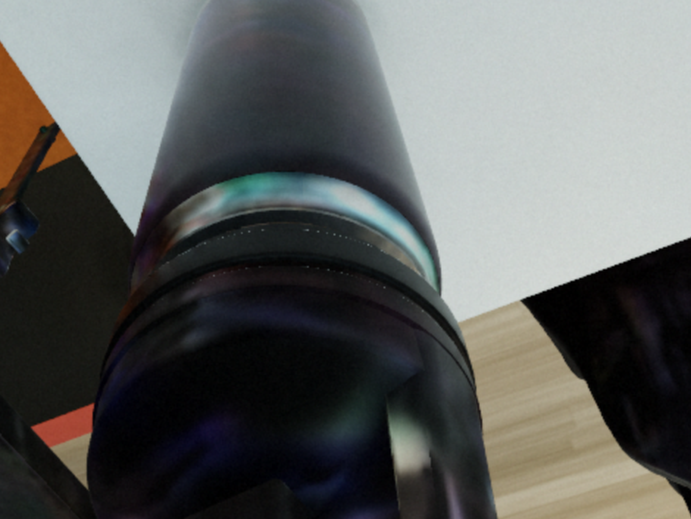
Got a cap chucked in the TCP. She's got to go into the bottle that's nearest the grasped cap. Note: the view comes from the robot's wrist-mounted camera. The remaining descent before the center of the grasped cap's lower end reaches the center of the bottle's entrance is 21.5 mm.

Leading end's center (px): (285, 357)
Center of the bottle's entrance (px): (284, 339)
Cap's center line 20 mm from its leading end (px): (285, 422)
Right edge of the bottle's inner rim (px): (424, 338)
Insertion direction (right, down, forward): [0.03, -0.49, 0.87]
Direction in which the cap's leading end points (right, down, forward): [0.05, -0.47, 0.88]
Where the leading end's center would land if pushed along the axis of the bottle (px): (284, 298)

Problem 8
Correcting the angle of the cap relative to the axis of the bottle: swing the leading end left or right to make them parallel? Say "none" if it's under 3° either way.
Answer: none

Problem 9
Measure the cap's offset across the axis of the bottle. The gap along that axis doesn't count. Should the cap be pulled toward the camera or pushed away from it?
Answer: pushed

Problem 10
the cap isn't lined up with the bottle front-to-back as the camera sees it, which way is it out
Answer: forward, toward the camera

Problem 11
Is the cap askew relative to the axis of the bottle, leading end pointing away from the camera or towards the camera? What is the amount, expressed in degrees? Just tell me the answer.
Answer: 1° away
